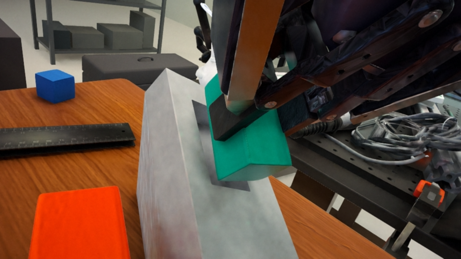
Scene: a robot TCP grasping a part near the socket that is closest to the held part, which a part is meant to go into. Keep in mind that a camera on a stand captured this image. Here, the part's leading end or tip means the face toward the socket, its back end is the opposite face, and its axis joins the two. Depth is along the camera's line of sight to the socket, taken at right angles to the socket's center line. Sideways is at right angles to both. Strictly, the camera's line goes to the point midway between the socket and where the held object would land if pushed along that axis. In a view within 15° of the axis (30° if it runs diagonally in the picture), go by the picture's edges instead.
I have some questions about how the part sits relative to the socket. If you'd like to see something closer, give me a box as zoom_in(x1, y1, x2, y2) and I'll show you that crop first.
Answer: zoom_in(120, 20, 310, 210)
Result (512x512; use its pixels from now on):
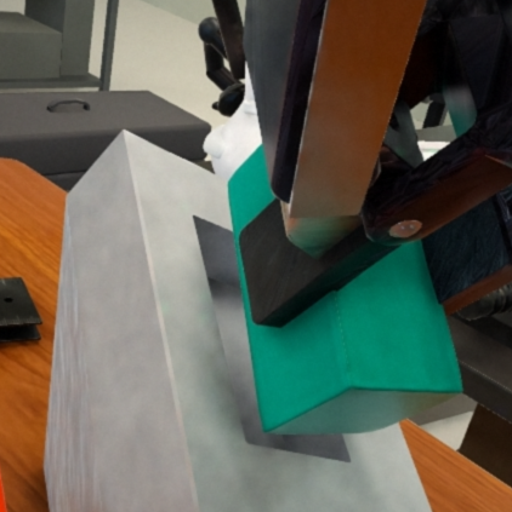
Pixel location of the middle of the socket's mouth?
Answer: [267, 333]
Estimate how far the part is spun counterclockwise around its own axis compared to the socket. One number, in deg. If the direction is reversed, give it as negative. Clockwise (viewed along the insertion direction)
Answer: 4
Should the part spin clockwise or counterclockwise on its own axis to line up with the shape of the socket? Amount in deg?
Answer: 4° clockwise
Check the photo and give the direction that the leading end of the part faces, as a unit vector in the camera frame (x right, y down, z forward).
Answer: [-0.55, 0.41, 0.72]
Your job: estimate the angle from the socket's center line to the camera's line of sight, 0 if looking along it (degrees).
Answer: 58
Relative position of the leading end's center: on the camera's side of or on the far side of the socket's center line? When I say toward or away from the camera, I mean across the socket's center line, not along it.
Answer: Camera's side
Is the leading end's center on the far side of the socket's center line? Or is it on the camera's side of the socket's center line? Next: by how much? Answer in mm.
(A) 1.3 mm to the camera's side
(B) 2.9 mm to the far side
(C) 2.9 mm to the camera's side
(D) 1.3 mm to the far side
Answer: C
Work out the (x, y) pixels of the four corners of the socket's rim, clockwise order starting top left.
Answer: [190, 213], [283, 253], [351, 463], [246, 443]
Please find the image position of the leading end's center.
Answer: [296, 304]
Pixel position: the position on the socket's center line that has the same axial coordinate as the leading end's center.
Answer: [303, 303]
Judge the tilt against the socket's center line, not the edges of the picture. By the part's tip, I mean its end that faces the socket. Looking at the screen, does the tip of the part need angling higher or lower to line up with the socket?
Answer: Lower
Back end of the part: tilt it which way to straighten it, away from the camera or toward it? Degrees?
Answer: Away from the camera, 18°
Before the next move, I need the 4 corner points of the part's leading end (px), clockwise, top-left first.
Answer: [222, 179], [324, 201], [372, 434], [261, 435]
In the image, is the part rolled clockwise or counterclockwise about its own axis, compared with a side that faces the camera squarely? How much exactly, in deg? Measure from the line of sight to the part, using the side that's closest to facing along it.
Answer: 34° clockwise
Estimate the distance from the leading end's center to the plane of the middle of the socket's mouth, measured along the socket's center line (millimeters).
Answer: 12.2
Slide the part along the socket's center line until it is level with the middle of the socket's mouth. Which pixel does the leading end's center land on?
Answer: [260, 334]
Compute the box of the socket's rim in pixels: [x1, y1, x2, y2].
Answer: [190, 213, 351, 463]
